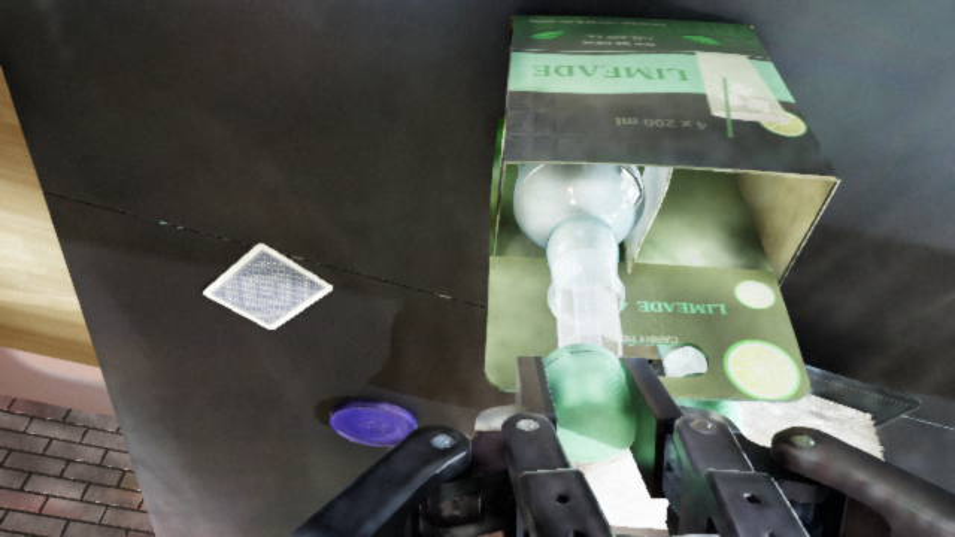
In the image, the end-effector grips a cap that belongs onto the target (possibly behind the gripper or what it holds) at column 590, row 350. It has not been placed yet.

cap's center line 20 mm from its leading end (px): (589, 427)

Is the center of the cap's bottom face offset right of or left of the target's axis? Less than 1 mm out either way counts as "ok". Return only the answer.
left

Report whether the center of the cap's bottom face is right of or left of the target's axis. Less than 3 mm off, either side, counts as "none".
left
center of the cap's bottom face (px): (579, 373)
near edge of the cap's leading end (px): (575, 343)

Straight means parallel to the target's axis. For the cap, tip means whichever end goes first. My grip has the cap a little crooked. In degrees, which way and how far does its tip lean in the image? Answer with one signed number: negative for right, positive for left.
6°

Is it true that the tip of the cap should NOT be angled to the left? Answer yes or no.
yes
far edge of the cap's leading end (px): (582, 402)
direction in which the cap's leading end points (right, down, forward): [0.01, -0.56, 0.83]

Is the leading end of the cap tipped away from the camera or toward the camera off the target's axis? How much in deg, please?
away, 13°

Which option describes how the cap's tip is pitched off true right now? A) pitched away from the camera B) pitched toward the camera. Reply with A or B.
A
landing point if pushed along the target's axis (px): (577, 350)
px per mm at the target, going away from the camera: 1.8
